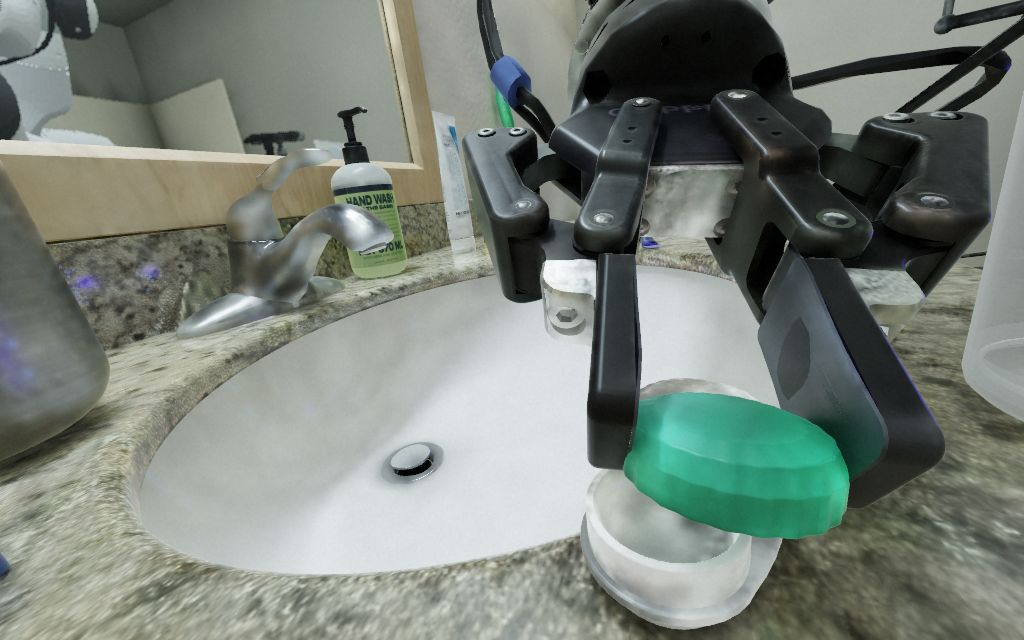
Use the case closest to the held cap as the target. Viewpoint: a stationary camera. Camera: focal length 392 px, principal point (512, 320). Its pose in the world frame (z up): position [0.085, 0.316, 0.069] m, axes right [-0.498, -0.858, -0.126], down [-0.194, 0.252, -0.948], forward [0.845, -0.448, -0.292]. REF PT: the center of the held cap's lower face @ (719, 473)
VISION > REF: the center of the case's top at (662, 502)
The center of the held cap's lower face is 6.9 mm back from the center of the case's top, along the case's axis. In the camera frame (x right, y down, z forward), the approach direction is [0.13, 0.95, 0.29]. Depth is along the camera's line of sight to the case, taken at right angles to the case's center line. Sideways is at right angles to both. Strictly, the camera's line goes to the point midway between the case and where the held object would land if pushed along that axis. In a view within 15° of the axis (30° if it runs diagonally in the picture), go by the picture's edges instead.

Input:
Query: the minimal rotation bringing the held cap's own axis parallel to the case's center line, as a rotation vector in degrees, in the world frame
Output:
[-11, -4, 0]
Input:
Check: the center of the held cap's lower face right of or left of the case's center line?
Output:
Right
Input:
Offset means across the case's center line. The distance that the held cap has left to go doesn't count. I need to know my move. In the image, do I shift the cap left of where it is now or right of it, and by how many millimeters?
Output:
Left of it, 8.7 mm
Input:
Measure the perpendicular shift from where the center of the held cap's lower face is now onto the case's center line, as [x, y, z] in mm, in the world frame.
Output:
[6.3, 6.1, 0.0]
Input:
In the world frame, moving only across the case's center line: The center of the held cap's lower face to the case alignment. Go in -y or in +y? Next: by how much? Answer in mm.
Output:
6.1 mm +y
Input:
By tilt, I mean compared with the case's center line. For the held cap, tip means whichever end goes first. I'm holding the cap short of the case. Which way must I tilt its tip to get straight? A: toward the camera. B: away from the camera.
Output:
B
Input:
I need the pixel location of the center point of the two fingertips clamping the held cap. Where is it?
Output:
(734, 464)
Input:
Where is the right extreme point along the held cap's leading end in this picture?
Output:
(840, 497)
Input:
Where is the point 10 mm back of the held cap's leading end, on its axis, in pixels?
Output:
(723, 415)
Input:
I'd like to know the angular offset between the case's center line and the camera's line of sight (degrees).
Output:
48
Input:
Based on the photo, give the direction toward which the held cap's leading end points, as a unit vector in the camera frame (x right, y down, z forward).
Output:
[0.00, 0.99, 0.14]
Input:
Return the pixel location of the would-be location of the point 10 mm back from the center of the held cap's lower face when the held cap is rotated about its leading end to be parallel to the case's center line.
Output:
(720, 420)
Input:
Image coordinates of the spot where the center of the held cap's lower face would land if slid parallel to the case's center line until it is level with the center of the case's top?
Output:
(717, 507)
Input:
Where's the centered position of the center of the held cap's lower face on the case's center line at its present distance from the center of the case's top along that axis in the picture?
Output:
(662, 469)
